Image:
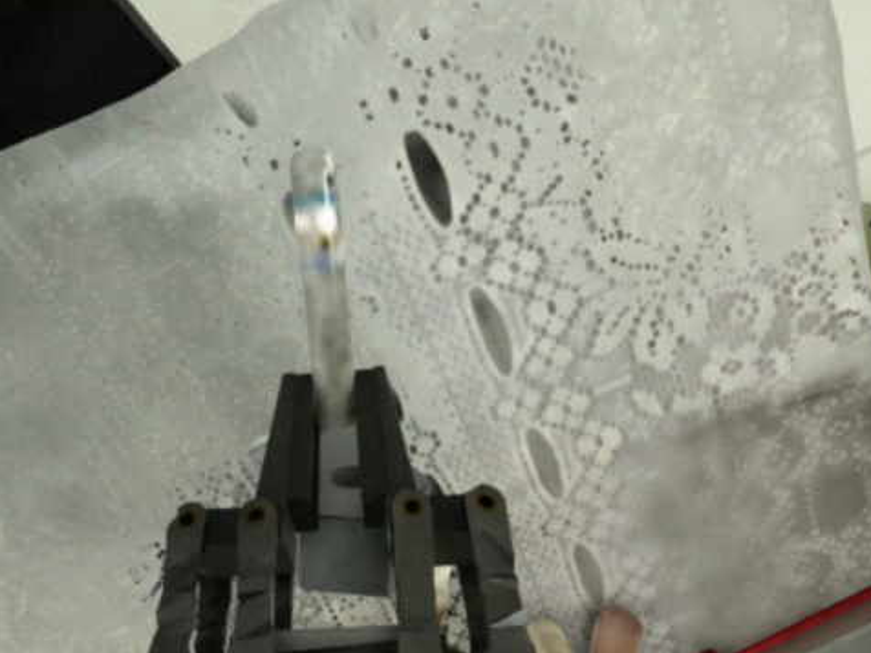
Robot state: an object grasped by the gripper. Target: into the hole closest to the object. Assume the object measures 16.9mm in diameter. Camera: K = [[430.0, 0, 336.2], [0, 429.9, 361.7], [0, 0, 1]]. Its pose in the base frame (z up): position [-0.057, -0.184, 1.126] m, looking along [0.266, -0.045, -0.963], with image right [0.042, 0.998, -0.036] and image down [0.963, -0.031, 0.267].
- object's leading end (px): (338,419)
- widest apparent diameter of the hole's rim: 43 px
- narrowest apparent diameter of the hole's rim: 23 px
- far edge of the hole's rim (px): (351,465)
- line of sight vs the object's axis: 63°
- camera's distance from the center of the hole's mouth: 18.4 cm
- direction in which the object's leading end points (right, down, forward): [0.09, 0.94, 0.33]
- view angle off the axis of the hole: 60°
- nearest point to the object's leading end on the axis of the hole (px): (351,421)
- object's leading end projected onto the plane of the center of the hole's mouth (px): (338,473)
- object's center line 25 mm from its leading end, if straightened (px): (337,359)
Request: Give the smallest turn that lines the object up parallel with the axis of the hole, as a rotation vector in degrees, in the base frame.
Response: [0, -4, -4]
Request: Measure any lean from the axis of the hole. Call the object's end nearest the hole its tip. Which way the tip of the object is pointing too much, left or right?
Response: It points too much to the right.
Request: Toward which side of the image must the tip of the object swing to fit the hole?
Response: Left
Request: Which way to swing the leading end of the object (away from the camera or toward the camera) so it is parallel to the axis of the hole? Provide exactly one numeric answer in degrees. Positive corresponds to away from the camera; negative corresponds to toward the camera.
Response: -4
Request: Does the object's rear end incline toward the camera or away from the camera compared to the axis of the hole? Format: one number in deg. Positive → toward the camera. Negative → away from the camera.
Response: 4
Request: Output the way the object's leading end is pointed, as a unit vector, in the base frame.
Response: [1.00, 0.05, -0.07]
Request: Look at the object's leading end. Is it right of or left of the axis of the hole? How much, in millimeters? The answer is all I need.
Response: left, 5.3 mm
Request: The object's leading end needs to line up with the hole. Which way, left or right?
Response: right
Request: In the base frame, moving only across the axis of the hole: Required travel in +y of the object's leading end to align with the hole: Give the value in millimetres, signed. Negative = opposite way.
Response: 5.3
